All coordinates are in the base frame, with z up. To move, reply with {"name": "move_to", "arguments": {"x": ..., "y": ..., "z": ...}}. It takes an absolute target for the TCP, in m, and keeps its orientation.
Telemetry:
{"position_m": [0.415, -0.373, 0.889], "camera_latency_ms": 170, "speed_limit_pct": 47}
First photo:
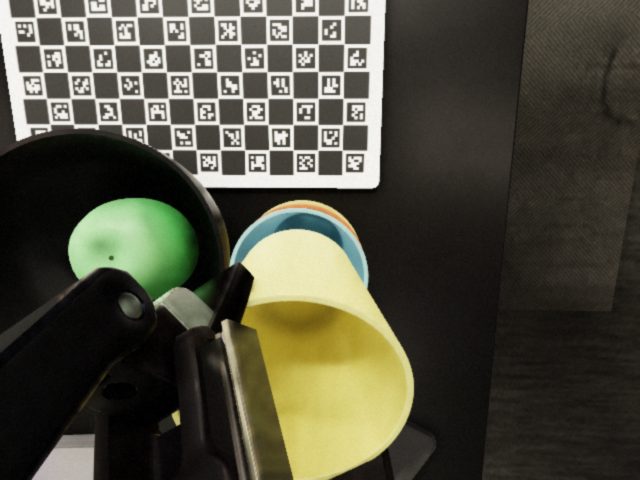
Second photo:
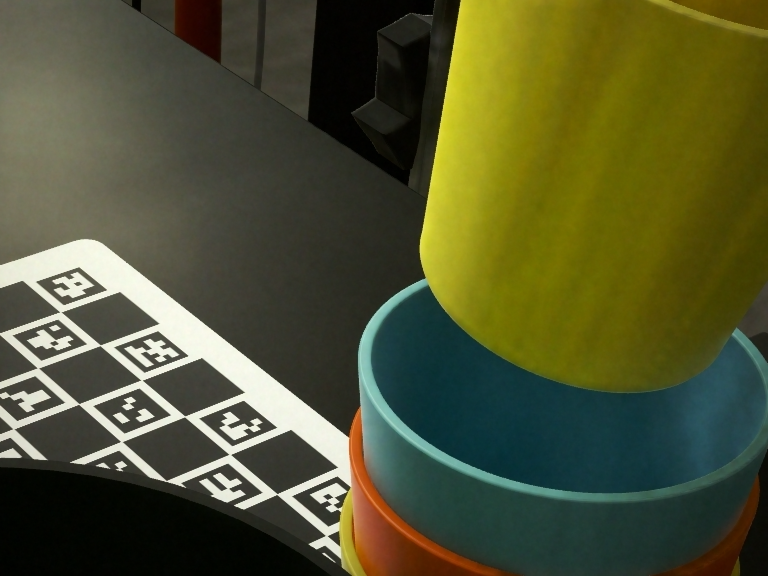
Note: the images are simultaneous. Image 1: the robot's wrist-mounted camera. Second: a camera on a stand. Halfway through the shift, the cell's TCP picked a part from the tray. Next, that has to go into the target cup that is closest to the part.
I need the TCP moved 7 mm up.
{"name": "move_to", "arguments": {"x": 0.415, "y": -0.373, "z": 0.896}}
